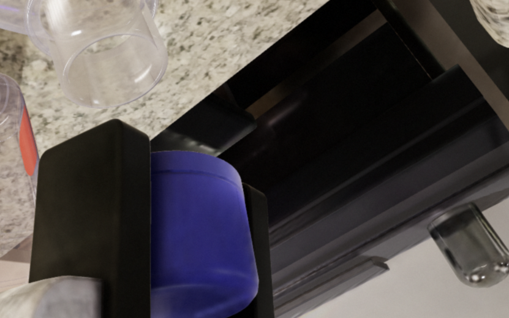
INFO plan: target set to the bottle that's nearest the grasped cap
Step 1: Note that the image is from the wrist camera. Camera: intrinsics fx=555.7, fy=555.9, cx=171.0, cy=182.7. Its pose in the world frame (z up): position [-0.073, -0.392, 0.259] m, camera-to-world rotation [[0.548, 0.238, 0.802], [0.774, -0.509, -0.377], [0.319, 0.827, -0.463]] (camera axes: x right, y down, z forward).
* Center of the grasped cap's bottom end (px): x=162, y=193
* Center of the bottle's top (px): x=115, y=72
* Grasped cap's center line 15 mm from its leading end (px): x=171, y=265
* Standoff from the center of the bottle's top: 33.6 mm
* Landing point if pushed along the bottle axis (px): x=115, y=67

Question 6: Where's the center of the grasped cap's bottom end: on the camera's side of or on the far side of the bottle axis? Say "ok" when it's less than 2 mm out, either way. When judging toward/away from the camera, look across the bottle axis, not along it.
ok

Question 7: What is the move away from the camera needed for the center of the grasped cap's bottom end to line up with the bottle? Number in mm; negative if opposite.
1.5

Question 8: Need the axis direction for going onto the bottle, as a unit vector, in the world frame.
[0.00, 0.00, -1.00]

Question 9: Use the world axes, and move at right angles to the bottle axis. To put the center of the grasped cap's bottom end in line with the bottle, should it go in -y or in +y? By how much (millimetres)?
1.1 mm -y

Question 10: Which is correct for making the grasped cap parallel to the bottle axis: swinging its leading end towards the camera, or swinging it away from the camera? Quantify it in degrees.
2° towards

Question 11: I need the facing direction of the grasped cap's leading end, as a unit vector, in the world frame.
[0.13, 0.17, -0.98]

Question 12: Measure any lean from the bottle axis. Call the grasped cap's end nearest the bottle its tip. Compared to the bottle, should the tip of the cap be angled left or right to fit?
Left.

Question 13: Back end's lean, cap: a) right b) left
b
